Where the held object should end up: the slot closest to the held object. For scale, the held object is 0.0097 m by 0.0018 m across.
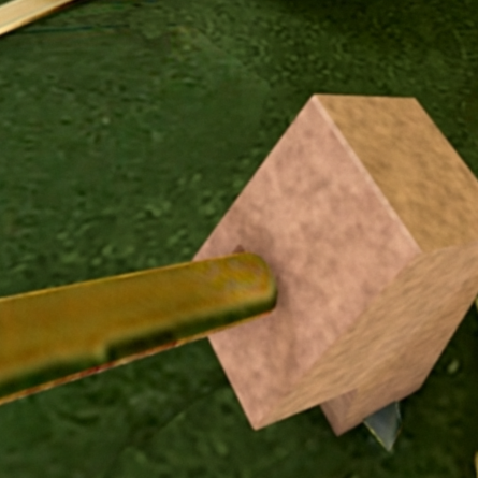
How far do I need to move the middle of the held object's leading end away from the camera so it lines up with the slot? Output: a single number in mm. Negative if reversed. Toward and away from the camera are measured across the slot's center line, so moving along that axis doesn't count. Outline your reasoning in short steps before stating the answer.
Leading end at [271, 279], slot at [250, 277]
Gap along the axis ≈ 2.7 mm
Pushed straight in, it lands at [285, 276]
Its miss has a component of 34.3 px towards the camera
Scale that way ≈ 4.22 px/mm
Offset = 34.3 / 4.22 = 8.1 mm
Answer: 8.1
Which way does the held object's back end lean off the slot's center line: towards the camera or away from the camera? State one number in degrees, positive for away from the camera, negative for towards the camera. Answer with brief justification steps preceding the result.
Leading end at [271, 279]
30 mm back along its center line: [118, 319]
If it were straight, that would be at [79, 321]
The difference has a component of 31.4 px towards the camera
At about 4.48 px/mm, that's 31.4 / 4.48 = 7.0 mm
Its back end leans asin(7.0 / 30) = 13° that way, so its leading end points away from the camera
Answer: -13
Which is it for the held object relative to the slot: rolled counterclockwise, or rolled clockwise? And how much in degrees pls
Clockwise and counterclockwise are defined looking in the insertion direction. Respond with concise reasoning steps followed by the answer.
Across its leading end, its midline runs from [263, 257] to [279, 302]
Matched to the slot, that would run from [259, 261] to [284, 298]
So it's rolled about 17° clockwise
Answer: Clockwise, 17°
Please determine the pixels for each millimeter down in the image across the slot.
6.4
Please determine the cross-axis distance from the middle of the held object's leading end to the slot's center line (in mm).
8.2 mm
